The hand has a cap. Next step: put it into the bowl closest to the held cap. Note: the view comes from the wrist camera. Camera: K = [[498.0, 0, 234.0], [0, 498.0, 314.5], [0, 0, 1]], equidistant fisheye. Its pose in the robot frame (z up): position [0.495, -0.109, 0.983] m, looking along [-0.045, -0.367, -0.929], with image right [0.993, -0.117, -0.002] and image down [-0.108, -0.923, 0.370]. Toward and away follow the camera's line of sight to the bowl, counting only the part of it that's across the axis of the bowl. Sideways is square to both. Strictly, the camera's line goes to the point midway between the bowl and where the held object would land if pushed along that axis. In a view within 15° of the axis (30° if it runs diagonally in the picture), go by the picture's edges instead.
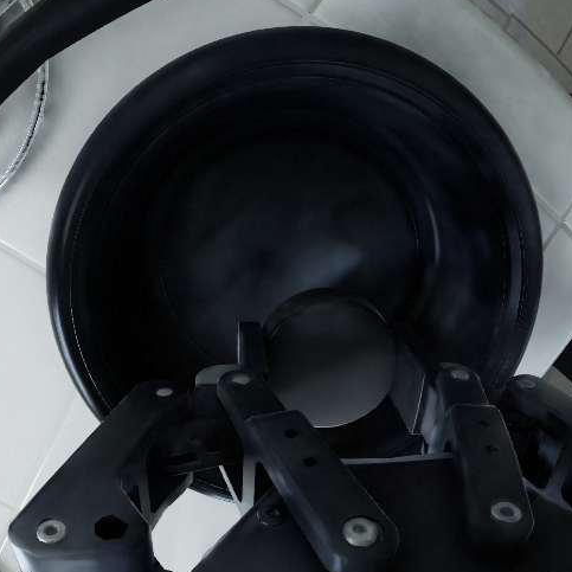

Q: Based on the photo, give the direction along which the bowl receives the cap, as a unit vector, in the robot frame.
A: [0.00, 0.00, -1.00]

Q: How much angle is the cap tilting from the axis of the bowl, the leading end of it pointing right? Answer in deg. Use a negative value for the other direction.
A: -0.2

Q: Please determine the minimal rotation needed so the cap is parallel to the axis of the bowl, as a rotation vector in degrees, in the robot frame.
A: [0, 0, 0]

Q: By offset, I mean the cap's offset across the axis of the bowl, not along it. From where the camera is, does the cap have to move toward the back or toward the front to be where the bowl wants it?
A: front

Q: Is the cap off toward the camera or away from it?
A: away

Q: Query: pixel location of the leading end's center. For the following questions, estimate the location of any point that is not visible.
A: [323, 351]

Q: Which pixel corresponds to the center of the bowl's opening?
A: [310, 307]

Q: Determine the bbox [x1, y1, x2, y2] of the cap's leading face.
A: [256, 286, 387, 408]

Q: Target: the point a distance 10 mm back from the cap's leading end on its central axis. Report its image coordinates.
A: [328, 364]

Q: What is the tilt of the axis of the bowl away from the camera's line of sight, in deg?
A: 22.5°

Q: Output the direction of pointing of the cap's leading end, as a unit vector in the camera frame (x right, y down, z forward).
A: [0.00, -0.37, 0.93]

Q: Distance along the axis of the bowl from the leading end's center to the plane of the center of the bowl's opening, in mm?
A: 3 mm

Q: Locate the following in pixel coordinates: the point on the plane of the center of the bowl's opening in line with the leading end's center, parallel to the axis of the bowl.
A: [322, 347]

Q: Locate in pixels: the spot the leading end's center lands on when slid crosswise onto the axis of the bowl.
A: [311, 310]
